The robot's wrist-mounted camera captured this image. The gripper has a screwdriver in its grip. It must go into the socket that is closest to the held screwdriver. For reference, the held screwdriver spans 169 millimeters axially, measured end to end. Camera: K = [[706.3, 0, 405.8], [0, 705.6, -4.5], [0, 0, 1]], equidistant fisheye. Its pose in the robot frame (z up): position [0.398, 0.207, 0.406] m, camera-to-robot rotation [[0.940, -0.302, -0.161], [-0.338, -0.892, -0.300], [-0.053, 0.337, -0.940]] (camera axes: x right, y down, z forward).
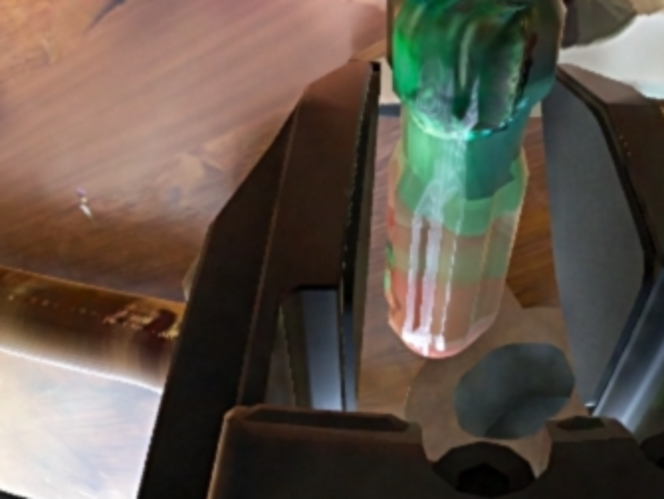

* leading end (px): [437, 328]
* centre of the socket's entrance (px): [512, 389]
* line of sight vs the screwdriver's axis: 35°
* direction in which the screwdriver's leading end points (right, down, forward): [-0.05, 0.88, 0.48]
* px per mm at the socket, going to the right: 4.6
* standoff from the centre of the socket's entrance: 20.6 mm
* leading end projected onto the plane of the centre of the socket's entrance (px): [466, 386]

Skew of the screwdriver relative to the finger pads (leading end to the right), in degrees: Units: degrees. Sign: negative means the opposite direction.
-1

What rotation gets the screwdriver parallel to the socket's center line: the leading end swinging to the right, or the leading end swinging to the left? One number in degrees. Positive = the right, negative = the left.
19

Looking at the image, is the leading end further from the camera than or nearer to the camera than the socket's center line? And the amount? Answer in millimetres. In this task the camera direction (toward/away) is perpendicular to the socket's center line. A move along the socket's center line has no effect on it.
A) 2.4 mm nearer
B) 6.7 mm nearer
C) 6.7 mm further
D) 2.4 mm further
C

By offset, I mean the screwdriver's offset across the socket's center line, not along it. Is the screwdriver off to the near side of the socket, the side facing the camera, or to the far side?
far

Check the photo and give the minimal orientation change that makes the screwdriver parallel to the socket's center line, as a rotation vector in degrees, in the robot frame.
[-9, 0, 23]

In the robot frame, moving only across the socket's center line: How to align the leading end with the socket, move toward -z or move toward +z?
+z

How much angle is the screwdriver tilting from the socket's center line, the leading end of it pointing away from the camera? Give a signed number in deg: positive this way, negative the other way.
16

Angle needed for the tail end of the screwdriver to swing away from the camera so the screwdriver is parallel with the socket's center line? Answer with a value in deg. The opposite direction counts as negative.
16

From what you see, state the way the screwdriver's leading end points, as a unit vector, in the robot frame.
[-0.39, -0.91, -0.15]
